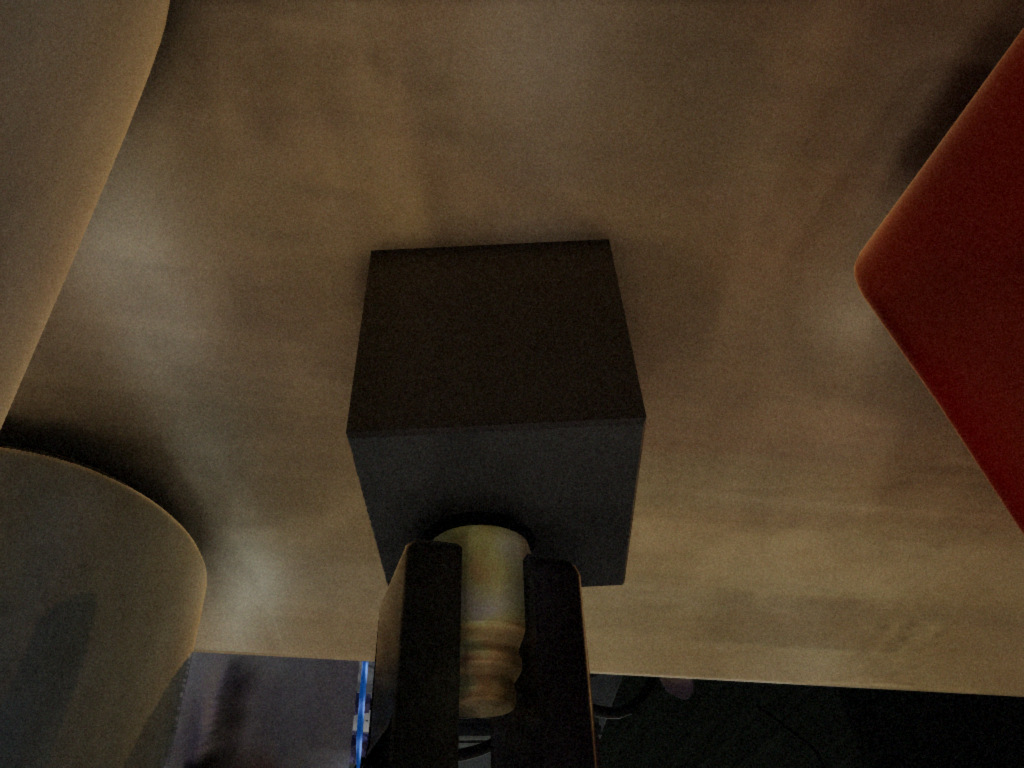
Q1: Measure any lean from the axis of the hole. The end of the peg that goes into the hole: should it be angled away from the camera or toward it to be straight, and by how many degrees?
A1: Away from the camera, 8°
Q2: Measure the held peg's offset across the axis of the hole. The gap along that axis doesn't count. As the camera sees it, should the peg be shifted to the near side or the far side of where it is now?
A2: the far side
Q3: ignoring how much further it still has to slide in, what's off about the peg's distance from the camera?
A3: it's too close
